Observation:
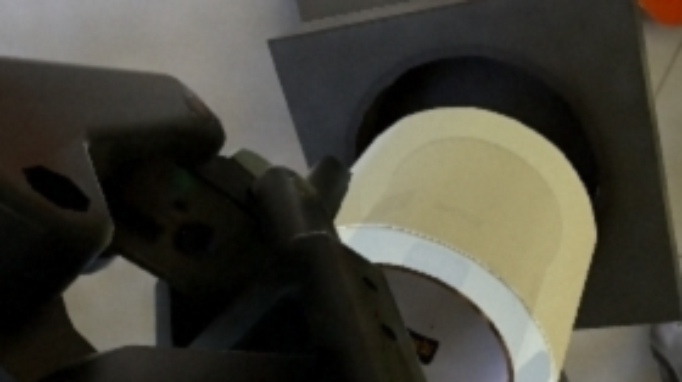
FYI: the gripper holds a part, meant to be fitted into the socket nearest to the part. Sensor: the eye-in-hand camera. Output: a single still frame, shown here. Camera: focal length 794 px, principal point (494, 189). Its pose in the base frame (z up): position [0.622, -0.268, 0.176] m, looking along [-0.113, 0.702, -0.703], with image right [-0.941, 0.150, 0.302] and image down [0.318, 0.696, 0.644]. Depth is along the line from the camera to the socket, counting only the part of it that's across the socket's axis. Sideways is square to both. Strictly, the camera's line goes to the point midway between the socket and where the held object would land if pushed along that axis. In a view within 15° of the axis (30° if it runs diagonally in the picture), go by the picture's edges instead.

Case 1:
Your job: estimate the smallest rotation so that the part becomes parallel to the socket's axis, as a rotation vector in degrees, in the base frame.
[6, -4, -4]
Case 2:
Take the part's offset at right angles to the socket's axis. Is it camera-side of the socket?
No.
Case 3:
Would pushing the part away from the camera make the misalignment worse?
Yes
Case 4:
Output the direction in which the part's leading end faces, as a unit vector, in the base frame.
[-0.49, 0.27, -0.83]
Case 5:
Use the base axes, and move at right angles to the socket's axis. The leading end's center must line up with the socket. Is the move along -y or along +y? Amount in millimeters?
-y, 6.7 mm
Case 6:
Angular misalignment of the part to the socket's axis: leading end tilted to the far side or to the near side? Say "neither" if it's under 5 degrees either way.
Near side
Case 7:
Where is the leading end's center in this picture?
(472, 218)
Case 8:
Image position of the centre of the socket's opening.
(473, 177)
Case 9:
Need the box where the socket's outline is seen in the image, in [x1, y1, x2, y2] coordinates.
[355, 56, 598, 285]
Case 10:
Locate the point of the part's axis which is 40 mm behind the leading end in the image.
(415, 329)
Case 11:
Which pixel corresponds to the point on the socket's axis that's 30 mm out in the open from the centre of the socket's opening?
(440, 233)
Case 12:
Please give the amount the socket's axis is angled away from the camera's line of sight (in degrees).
26 degrees
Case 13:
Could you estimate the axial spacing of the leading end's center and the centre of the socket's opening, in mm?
7.4 mm
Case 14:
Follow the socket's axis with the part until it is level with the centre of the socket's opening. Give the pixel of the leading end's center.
(479, 205)
